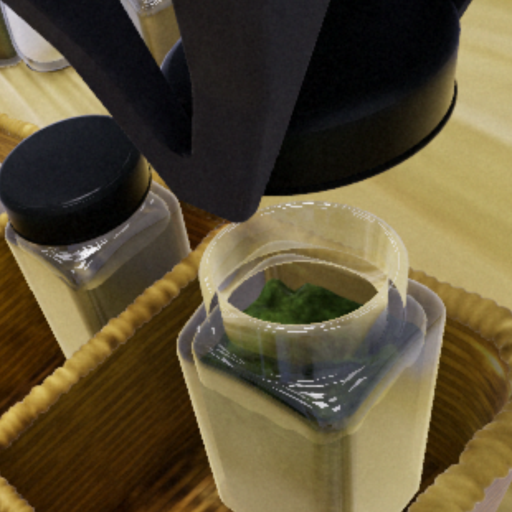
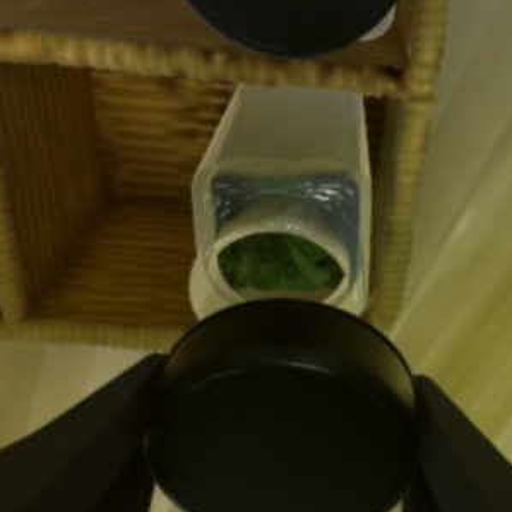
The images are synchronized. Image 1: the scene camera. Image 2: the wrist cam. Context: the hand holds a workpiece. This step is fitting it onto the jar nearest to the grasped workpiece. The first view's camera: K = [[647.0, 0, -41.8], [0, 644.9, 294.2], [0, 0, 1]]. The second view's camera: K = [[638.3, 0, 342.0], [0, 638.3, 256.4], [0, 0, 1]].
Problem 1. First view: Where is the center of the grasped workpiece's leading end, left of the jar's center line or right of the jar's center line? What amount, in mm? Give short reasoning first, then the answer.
Leading end at (297, 111), jar at (295, 260)
Gap along the axis ≈ 32.5 mm
Pushed straight on, it lands at (306, 241)
Its miss has a component of 12.7 px right
Scale that way ≈ 5.57 px/mm
Offset = 12.7 / 5.57 = 2.3 mm
=> right, 2.3 mm
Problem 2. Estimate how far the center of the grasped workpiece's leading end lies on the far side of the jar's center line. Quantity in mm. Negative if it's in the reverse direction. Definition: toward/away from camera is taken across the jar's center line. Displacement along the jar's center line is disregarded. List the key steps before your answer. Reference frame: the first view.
The first view: leading end at (297, 111), jar at (295, 260)
The second view: leading end at (288, 402), jar at (275, 298)
Let g be the gap along the axis, d the offset away from the first view's camera, and s the offset to the right in the first view
s ≈ 2.3 mm
In the first view it looks 25.7 mm out along the axis: 0.68 g + 0.73 d - 0.01 s = 25.7
In the second view it looks 17.1 mm out along the axis: 0.57 g - 0.58 d + 0.58 s = 17.1
Solving: g = 32.6 mm, d = 4.9 mm
=> 4.9
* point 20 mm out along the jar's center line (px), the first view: (289, 186)
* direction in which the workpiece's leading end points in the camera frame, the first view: [0.40, 0.64, 0.65]
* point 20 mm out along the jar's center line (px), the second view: (265, 358)
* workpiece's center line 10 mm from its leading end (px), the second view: (283, 446)
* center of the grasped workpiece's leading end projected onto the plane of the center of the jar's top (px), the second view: (300, 295)
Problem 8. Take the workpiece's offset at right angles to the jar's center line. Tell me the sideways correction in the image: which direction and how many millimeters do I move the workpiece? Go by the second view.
Left, 5.2 mm
